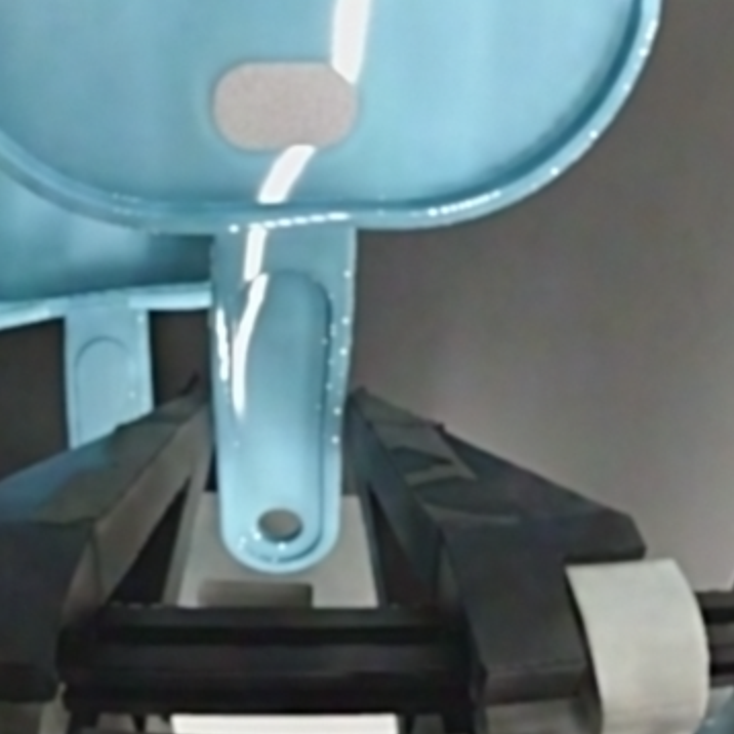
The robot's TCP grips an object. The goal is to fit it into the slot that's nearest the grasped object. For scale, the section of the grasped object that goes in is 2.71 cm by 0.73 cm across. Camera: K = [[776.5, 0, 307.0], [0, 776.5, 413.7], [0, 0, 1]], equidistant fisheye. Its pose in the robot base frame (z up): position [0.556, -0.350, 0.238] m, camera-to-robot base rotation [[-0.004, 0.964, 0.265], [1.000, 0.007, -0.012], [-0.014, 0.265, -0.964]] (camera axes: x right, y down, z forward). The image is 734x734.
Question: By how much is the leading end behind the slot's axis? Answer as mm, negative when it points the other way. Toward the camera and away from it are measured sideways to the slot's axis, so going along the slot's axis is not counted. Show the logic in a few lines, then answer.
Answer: Leading end at [277, 563], slot at [255, 595]
Gap along the axis ≈ 13.5 mm
Pushed straight in, it lands at [276, 597]
Its miss has a component of 1.8 px toward the viewer
Scale that way ≈ 3.12 px/mm
Offset = 1.8 / 3.12 = 0.6 mm
=> -0.6
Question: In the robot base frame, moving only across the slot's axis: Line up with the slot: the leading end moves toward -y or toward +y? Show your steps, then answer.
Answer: Move to the right ≈ -5.5 mm, along [0.02, 1.00, -0.06]
Move away from the viewer ≈ 0.6 mm, along [-0.40, -0.05, -0.91]
y: -5.5 × 1.0 + 0.6 × -0.05 = -5.5 mm
=> -y
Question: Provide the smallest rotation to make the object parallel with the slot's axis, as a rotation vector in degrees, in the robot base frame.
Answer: [0, 5, 0]
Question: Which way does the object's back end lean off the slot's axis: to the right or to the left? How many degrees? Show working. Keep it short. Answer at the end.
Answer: Leading end at [277, 563]
50 mm back along its center line: [282, 387]
If it were straight, that would be at [280, 398]
The difference has a component of 2.6 px to the right
At about 5.05 px/mm, that's 2.6 / 5.05 = 0.5 mm
Its back end leans asin(0.5 / 50) = 1° that way, so its leading end points to the left
=> right, 1 degree
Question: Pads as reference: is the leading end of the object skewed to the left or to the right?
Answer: left
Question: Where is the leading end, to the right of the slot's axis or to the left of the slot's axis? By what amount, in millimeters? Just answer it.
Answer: right, 5.5 mm
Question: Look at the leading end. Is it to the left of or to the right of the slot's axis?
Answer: right
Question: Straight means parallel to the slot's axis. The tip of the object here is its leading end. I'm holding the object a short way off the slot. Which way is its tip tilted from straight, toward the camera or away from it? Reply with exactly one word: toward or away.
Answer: toward
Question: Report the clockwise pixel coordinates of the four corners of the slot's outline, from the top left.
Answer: [199, 578], [313, 582], [313, 612], [195, 608]
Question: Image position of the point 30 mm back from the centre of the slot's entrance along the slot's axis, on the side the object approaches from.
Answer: [253, 514]
